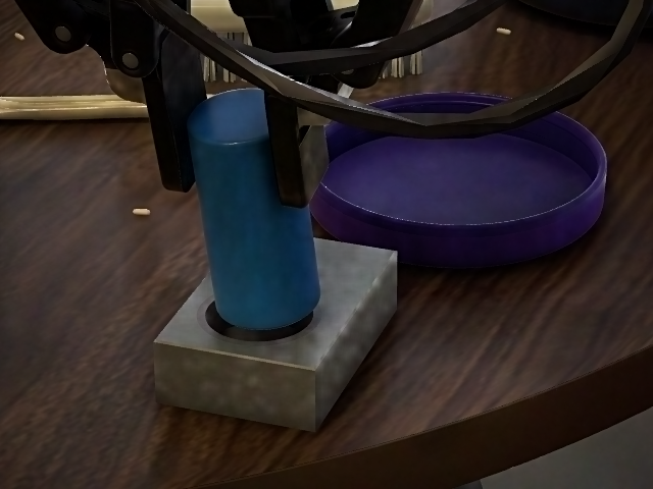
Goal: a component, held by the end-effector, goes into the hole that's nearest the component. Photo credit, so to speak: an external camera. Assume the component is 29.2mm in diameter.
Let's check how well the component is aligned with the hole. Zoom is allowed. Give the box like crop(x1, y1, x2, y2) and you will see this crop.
crop(110, 40, 450, 380)
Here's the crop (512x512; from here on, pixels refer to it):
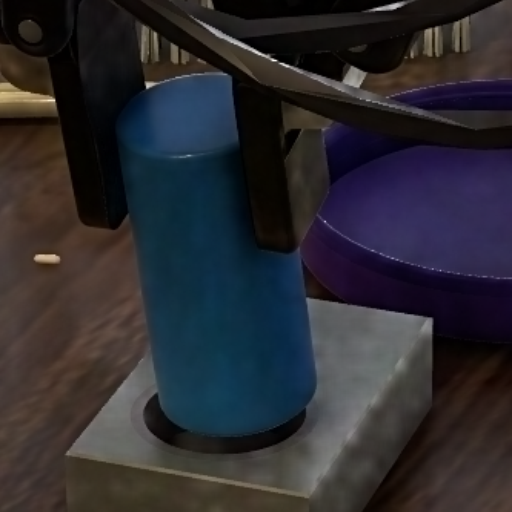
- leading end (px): (238, 393)
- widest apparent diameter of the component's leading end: 160 px
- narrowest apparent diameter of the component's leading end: 89 px
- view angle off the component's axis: 56 degrees
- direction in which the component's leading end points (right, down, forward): [0.11, 0.83, 0.54]
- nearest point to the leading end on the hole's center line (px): (224, 394)
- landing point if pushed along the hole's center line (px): (239, 411)
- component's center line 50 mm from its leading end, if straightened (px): (234, 148)

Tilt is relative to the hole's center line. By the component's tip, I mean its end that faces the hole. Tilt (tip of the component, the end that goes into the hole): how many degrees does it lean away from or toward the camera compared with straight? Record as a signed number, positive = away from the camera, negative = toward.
5°

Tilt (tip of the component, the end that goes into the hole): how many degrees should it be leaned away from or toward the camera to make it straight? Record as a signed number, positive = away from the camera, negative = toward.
-5°

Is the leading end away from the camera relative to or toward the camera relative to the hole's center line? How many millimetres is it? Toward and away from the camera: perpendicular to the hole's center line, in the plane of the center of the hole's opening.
away, 0.5 mm

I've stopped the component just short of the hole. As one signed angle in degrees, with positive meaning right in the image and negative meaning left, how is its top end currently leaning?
-6°

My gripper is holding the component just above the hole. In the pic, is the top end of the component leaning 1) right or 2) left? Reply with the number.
2

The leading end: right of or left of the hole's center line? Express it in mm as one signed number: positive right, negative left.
2.6
